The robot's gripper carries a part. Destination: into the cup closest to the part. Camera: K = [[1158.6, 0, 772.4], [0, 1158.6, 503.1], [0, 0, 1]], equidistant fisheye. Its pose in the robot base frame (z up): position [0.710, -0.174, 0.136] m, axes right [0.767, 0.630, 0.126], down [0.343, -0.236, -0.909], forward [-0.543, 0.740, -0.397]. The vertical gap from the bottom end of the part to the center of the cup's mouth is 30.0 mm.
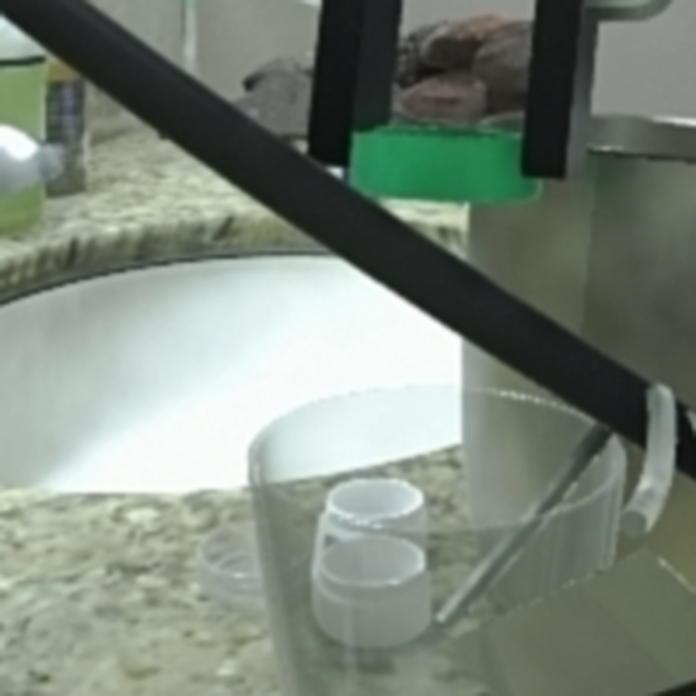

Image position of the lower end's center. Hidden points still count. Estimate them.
(444, 192)

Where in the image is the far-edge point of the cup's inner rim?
(437, 387)

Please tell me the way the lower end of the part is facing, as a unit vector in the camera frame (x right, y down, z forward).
[-0.11, 0.93, 0.34]

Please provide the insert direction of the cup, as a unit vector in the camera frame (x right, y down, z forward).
[-0.13, 0.91, 0.40]

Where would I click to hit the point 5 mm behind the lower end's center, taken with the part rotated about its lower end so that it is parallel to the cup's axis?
(446, 160)

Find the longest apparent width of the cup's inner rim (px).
356 px

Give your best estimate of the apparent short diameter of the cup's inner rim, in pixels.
137 px

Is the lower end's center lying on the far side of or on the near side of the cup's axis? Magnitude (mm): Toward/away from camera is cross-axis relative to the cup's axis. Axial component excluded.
Far side, 31 mm

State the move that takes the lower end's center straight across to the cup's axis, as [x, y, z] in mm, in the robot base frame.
[25.4, -17.8, 0.0]

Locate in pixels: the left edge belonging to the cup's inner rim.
(257, 444)

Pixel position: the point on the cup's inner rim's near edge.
(436, 525)

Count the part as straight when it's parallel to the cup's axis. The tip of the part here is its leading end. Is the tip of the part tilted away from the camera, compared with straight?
No

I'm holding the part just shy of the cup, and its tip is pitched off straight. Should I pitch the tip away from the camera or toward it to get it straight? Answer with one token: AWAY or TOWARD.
AWAY

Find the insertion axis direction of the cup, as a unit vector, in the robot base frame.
[0.00, 0.00, -1.00]

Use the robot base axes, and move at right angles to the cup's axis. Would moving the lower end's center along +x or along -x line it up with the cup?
+x

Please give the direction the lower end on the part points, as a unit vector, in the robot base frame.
[0.05, -0.04, -1.00]

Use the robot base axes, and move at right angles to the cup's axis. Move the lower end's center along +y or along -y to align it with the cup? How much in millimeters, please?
-y, 18 mm

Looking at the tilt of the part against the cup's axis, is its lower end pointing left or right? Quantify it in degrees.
0 deg

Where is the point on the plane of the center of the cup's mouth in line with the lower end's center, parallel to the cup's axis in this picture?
(436, 375)

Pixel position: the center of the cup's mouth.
(436, 446)

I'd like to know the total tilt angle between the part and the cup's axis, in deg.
4 deg

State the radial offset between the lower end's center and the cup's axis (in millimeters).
31 mm
